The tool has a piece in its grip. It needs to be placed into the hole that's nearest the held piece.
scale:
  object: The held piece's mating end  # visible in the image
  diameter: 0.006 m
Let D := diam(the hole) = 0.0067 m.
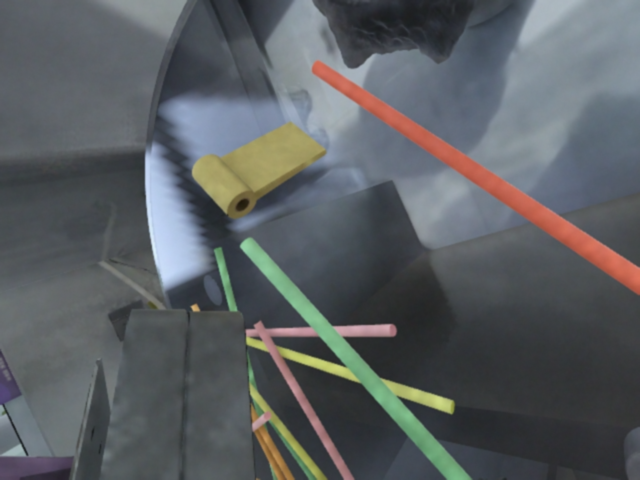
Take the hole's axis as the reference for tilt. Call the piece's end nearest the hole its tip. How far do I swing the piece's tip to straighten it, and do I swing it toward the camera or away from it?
8.1°, away from the camera
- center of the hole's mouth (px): [242, 205]
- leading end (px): [246, 242]
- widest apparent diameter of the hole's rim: 15 px
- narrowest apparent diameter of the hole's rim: 9 px
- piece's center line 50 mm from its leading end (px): [331, 337]
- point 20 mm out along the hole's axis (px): [271, 234]
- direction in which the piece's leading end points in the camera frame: [-0.68, -0.70, 0.21]
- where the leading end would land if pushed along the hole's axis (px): [223, 218]
